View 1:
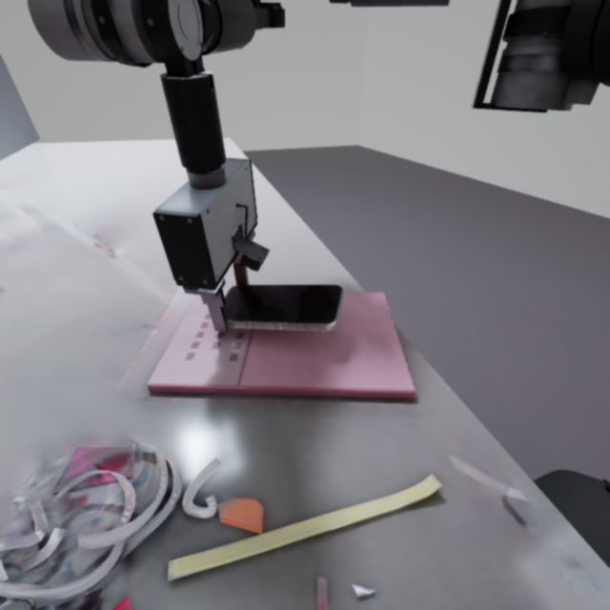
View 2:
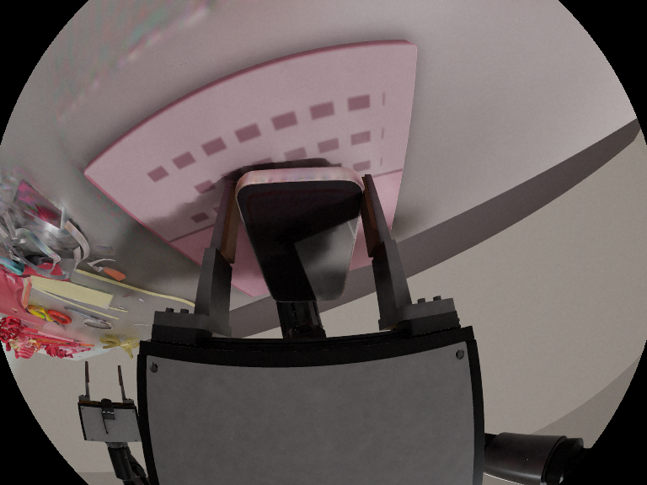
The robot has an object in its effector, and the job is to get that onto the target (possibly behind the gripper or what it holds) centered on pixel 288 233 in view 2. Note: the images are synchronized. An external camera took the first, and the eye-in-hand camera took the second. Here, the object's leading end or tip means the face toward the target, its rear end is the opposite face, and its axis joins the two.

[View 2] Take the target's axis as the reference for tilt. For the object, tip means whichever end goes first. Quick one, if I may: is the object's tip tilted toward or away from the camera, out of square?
Away
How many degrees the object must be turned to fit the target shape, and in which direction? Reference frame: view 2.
11° counterclockwise
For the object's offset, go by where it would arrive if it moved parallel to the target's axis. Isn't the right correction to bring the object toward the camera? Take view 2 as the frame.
No
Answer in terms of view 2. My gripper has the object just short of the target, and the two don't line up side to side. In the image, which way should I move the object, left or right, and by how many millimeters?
Left, 9.8 mm
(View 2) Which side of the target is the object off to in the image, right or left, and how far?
Right, 9.8 mm
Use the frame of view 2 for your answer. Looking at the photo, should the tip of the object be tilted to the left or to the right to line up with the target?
To the left.
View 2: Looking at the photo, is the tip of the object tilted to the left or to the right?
To the right.
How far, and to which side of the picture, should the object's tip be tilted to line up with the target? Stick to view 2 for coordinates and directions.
10° to the left
